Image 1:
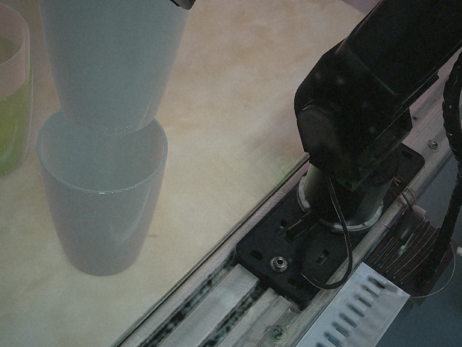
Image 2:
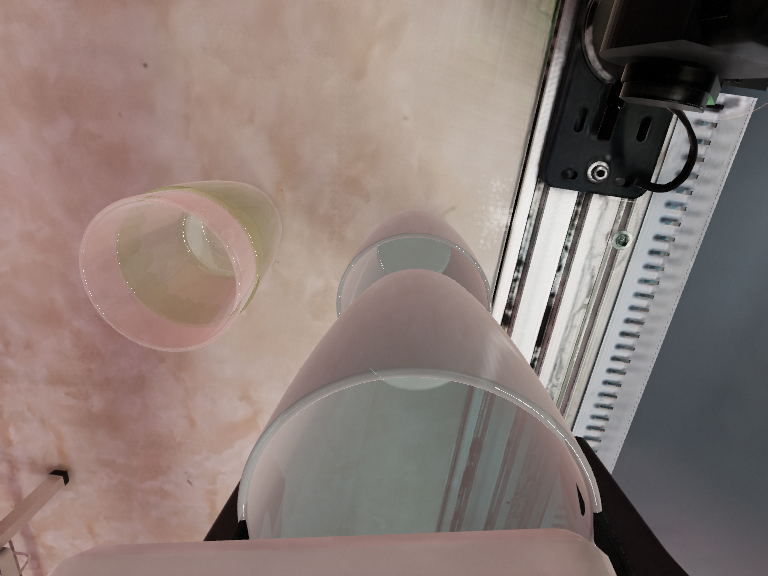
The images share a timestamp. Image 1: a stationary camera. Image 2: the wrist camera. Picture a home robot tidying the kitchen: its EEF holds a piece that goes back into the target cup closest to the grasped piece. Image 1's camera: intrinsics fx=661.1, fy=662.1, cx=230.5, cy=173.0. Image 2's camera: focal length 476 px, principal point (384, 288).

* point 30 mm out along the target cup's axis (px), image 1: (103, 108)
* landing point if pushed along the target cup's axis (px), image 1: (108, 139)
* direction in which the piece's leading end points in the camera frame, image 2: [0.06, -0.31, 0.95]

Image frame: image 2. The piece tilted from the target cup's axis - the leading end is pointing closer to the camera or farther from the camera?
farther

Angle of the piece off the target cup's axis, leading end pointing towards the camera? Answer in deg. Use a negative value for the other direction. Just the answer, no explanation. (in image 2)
-2.9

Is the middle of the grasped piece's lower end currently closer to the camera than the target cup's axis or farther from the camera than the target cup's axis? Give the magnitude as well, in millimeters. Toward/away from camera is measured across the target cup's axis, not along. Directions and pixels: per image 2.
closer, 3.9 mm
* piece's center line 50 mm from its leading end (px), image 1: (113, 31)
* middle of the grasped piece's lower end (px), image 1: (109, 101)
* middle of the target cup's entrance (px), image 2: (413, 309)
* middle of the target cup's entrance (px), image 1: (103, 142)
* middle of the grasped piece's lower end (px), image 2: (415, 330)
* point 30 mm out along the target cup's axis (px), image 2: (413, 335)
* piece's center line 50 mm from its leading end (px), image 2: (415, 387)
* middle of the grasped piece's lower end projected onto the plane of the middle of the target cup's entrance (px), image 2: (415, 302)
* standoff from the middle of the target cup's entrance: 33.0 mm
